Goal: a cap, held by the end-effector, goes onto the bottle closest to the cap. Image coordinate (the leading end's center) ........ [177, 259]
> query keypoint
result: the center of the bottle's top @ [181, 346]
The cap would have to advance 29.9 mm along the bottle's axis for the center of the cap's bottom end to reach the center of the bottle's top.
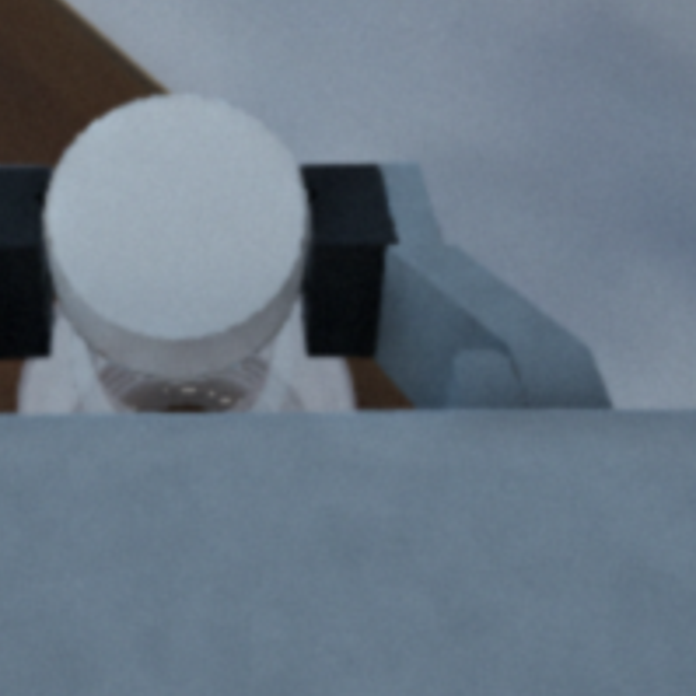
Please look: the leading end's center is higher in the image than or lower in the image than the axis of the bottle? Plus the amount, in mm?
Higher, 4.4 mm
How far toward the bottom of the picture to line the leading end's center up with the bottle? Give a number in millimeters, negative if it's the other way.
4.4
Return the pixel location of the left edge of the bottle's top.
[68, 347]
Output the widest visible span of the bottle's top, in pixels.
226 px
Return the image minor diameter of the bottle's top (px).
221 px
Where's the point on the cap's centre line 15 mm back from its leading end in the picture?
[176, 220]
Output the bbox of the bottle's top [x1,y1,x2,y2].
[69, 238, 293, 464]
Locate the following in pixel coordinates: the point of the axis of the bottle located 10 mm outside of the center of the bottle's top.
[180, 330]
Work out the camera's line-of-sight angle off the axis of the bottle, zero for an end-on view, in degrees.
12°
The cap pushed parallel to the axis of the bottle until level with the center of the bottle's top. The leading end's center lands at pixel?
[180, 316]
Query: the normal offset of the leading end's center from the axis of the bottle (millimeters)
4.4 mm
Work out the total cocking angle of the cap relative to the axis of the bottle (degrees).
1°
